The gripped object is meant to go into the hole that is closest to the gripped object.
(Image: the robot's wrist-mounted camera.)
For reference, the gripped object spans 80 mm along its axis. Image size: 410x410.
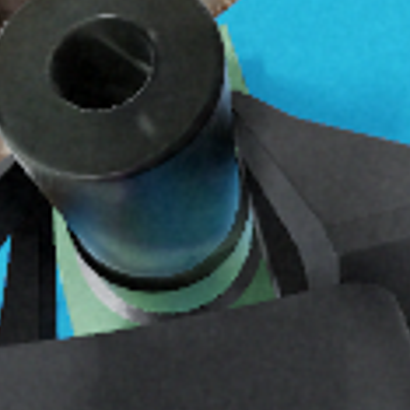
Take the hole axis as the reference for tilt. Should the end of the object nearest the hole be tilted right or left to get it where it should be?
left

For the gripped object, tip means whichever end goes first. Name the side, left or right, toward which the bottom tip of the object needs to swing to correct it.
left

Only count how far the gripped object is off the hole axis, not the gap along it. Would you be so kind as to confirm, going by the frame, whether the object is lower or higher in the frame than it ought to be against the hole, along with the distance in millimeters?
Lower, 2.0 mm

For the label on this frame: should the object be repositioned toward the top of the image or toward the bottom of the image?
Top

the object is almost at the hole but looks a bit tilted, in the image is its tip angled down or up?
its tip is angled down.

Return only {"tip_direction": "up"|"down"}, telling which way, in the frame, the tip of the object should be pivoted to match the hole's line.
{"tip_direction": "up"}
